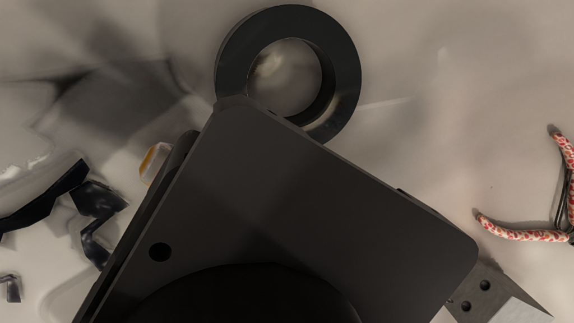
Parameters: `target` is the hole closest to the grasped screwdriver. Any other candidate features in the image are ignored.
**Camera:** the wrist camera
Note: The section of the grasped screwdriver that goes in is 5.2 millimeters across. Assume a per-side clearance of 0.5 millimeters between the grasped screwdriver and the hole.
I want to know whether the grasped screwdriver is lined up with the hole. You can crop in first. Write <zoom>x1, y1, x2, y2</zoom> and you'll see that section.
<zoom>410, 223, 510, 323</zoom>
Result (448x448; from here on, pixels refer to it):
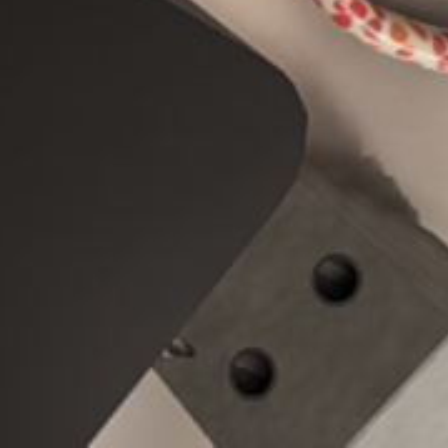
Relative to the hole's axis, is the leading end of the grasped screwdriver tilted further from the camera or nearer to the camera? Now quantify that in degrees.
further, 0.1°
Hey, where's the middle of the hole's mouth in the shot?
(252, 373)
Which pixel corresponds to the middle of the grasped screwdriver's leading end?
(192, 352)
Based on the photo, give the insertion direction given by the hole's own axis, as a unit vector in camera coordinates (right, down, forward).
[0.81, 0.44, 0.38]
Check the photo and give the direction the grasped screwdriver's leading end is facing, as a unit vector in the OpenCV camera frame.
[0.81, 0.44, 0.38]
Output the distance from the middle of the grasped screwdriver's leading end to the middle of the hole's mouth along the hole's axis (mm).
12.9 mm
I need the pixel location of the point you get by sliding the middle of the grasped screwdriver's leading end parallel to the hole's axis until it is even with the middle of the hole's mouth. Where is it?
(249, 379)
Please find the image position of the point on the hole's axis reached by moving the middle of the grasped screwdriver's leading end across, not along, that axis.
(194, 347)
